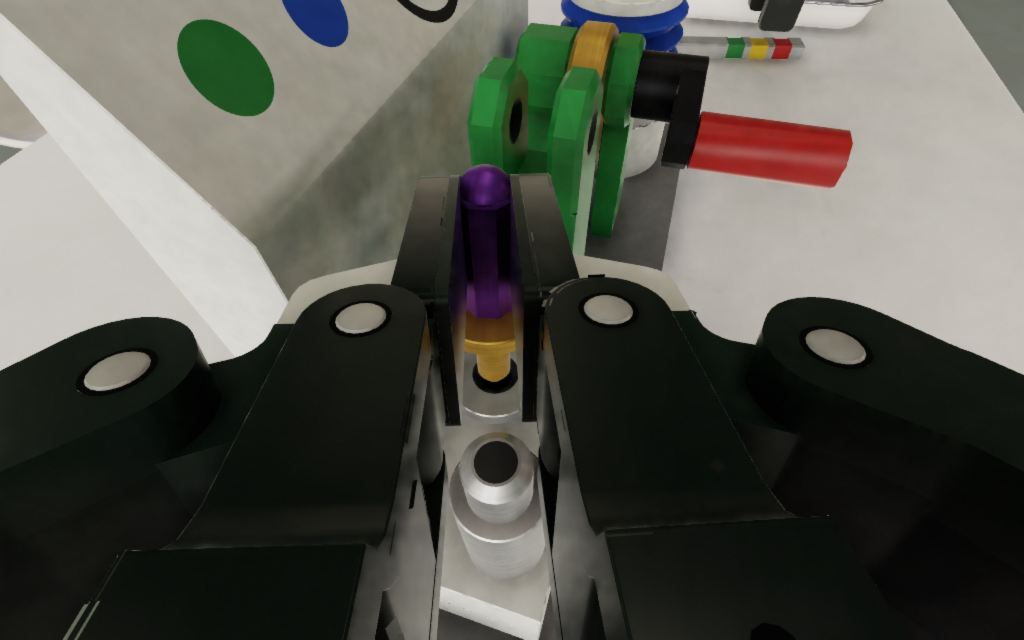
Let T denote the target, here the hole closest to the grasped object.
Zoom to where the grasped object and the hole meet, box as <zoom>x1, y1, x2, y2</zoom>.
<zoom>410, 290, 580, 460</zoom>
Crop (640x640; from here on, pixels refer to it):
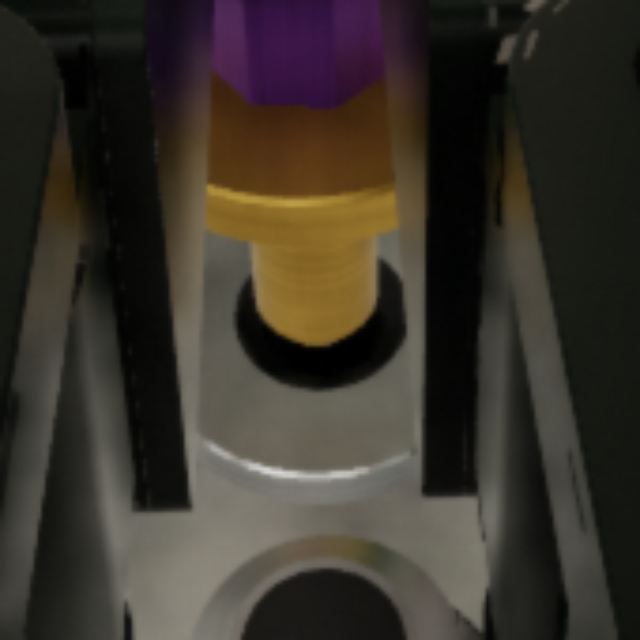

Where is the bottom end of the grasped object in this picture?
[317, 317]

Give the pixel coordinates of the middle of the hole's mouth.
[322, 313]

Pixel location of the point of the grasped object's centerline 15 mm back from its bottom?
[310, 177]

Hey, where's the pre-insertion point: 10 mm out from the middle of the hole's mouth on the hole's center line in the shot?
[314, 234]

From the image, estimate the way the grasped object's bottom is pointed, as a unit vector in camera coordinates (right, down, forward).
[0.00, 0.65, 0.76]

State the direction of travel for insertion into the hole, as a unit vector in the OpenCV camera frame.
[0.03, 0.62, 0.79]

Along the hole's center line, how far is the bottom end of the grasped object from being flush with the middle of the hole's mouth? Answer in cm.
0.8 cm

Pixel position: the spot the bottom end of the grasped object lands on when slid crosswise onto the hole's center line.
[316, 249]

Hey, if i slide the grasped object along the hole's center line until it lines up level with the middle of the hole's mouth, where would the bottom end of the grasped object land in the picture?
[324, 379]

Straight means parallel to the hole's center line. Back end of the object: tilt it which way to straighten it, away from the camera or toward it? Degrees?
Toward the camera, 2°

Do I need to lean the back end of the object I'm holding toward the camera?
Yes.

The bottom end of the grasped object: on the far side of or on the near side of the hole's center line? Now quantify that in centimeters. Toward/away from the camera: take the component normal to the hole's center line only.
0.5 cm to the near side

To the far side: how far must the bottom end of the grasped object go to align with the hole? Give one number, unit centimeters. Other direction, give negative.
0.5
